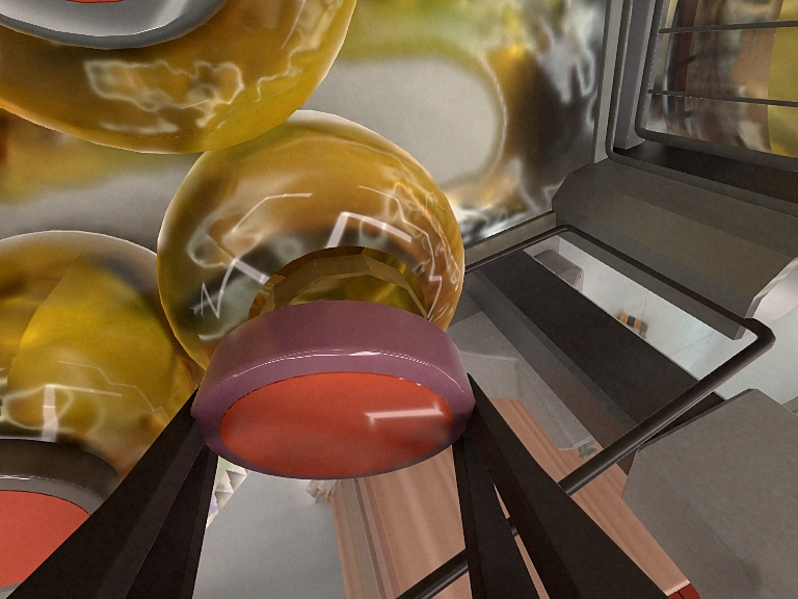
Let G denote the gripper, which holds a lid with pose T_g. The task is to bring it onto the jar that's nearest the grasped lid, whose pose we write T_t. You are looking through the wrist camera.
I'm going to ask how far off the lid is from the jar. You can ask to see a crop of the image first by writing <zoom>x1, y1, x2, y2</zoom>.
<zoom>0, 139, 460, 599</zoom>
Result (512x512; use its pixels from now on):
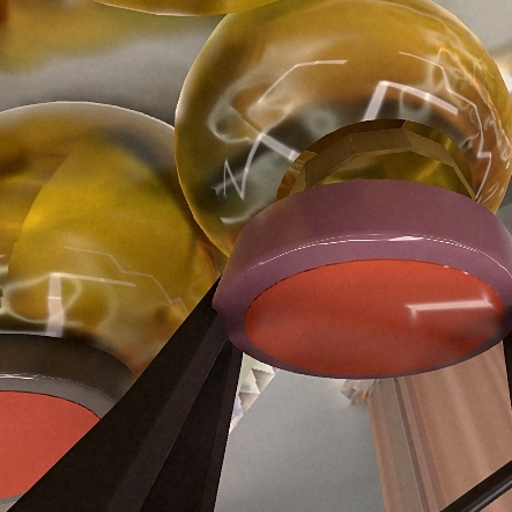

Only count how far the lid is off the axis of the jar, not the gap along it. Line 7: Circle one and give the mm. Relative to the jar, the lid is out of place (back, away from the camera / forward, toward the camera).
Forward, toward the camera, 6.5 mm

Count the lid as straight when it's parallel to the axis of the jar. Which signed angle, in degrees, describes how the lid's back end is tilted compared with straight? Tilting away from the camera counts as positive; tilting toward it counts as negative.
+8°

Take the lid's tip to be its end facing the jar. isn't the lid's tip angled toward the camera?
yes

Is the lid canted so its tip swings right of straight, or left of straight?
Right

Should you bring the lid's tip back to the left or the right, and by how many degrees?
The left, 14°

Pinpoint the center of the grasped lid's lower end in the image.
(381, 274)

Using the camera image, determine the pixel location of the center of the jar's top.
(387, 230)

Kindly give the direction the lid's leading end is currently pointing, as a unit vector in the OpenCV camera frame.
[-0.10, -0.70, 0.70]

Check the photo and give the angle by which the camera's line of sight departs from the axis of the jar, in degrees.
43

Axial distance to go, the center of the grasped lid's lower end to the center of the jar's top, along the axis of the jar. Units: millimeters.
22.7 mm

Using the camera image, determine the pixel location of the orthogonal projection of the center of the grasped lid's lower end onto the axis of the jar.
(404, 283)

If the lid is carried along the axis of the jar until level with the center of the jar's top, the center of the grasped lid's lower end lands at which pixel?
(366, 220)
